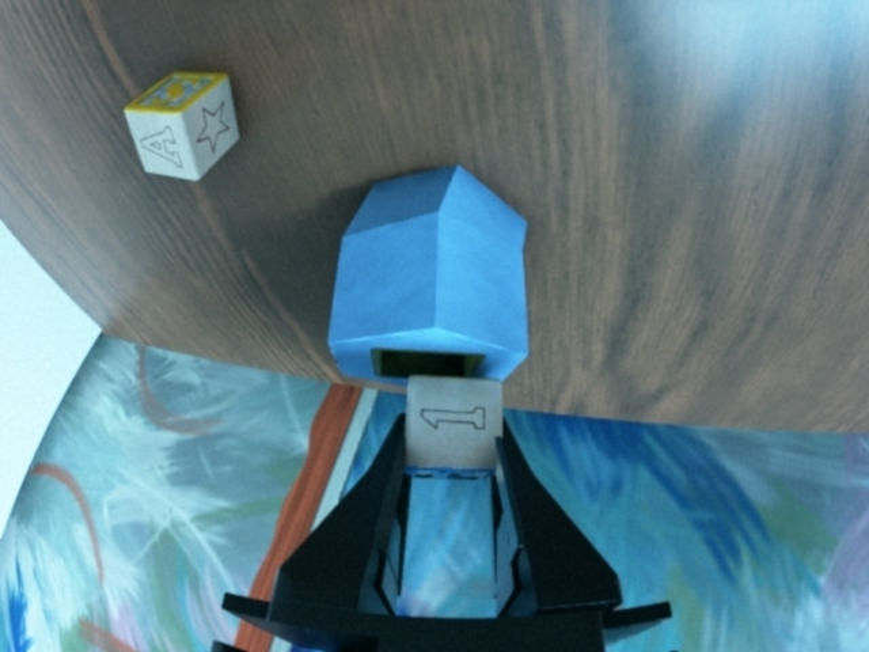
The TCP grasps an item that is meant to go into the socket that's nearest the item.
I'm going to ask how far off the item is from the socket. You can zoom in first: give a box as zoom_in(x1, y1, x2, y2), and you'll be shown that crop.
zoom_in(330, 250, 620, 540)
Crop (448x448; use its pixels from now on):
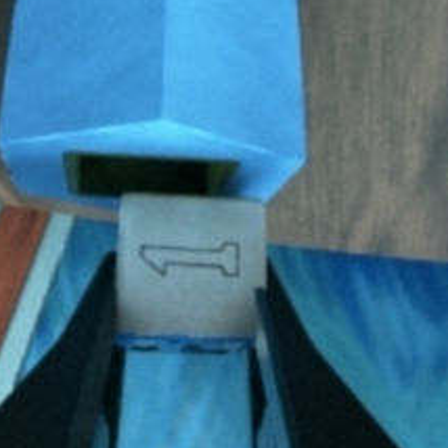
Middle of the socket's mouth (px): (146, 180)
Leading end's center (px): (187, 215)
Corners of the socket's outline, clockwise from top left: (73, 153), (230, 163), (206, 201), (78, 194)
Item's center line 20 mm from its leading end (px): (185, 301)
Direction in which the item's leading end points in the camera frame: [0.04, -0.90, 0.43]
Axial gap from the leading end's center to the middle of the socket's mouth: 6 mm
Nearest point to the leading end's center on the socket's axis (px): (145, 205)
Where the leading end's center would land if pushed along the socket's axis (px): (188, 191)
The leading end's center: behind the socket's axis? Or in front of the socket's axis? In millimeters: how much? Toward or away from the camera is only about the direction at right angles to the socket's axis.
8 mm behind
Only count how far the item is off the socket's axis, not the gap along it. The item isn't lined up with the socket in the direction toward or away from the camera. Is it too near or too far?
Too far
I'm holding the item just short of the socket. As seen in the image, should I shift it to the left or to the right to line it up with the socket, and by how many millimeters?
To the left, 9 mm
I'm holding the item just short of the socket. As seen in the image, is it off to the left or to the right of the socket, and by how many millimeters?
To the right, 9 mm
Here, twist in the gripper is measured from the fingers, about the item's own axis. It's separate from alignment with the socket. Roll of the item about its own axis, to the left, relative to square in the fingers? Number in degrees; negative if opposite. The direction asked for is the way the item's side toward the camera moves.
-5
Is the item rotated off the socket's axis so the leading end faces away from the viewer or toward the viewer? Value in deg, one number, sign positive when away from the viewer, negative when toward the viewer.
4
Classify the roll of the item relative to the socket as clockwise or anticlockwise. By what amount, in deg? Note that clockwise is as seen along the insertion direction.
2 degrees anticlockwise
